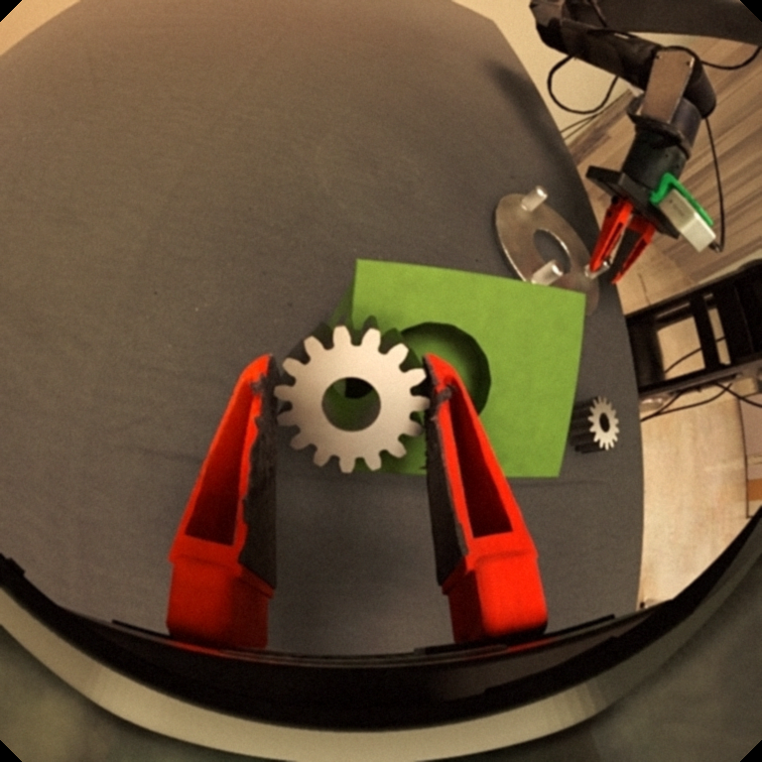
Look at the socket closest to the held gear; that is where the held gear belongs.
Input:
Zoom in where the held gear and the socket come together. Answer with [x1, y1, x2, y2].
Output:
[90, 130, 510, 550]
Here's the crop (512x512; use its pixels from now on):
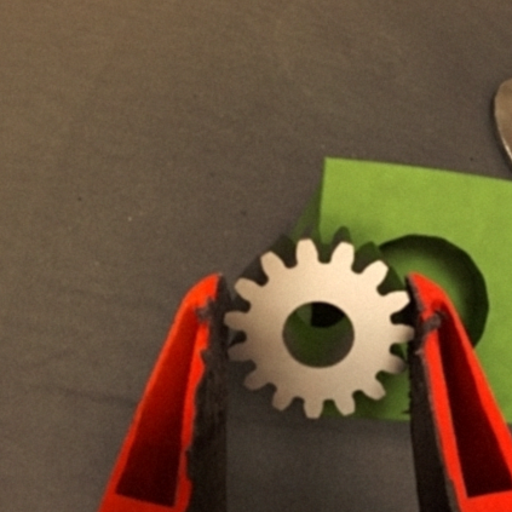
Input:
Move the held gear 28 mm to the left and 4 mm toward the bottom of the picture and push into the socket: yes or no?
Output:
No. That move goes the wrong way. Swing the held gear's tail end 9° toward the top of the picture, pivoting on its leading end. Move the held gear 28 mm to the right and 4 mm toward the bottom of the picture. Then guide it straight in.
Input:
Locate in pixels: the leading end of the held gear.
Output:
(321, 301)
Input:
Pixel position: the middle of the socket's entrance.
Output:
(418, 308)
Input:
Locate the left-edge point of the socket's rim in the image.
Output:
(344, 309)
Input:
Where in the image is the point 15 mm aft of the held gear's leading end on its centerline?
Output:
(319, 319)
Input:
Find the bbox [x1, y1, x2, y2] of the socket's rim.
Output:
[345, 234, 488, 379]
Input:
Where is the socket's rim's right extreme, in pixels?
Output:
(489, 308)
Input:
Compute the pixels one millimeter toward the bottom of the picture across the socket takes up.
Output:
3.3
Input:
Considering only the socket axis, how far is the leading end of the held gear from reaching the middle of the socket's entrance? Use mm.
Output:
Can't tell exactly when looking along the axis: about 1 to 15 mm. A side view would help.
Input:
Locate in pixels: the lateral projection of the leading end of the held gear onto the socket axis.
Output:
(424, 313)
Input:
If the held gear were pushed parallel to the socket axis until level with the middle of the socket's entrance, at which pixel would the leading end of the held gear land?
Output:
(322, 297)
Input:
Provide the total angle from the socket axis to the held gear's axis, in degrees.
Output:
9
